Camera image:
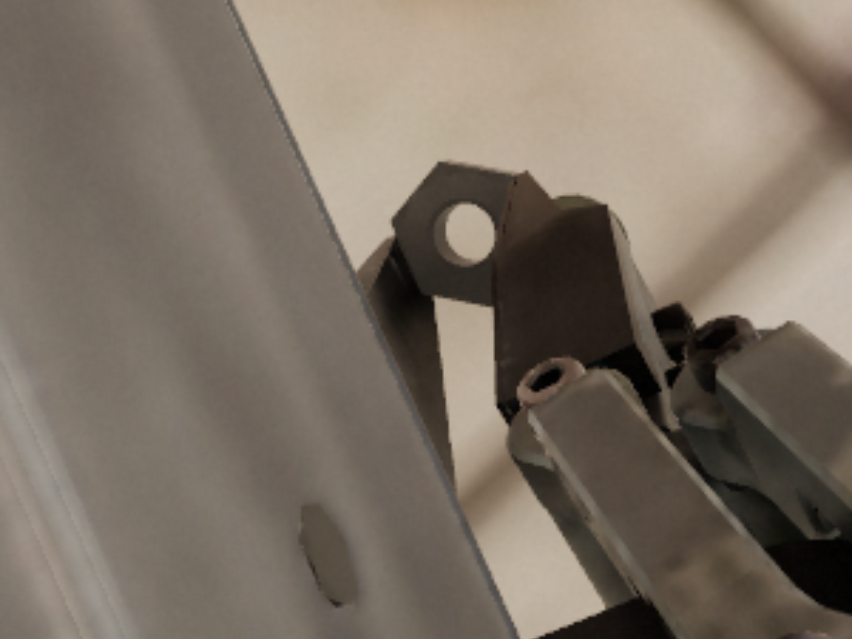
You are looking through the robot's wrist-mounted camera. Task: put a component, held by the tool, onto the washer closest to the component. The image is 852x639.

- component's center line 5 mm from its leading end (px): (468, 233)
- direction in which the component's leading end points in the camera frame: [0.17, -0.02, 0.98]
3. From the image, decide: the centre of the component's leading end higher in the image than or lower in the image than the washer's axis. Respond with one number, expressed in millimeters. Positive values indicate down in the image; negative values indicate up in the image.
-7
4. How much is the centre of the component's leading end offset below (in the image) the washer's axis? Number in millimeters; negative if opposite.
-7
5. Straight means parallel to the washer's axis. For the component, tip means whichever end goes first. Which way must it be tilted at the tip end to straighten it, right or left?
right
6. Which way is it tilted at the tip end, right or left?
left
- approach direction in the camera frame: [0.28, -0.06, 0.96]
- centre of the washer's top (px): (570, 253)
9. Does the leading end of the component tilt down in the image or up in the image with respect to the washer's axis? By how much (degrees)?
down, 2.3 degrees
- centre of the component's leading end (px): (476, 229)
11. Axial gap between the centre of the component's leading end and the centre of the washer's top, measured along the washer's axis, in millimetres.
Unclear when looking along the axis: about 19 to 42 mm. A side view would help.
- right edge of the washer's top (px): (628, 255)
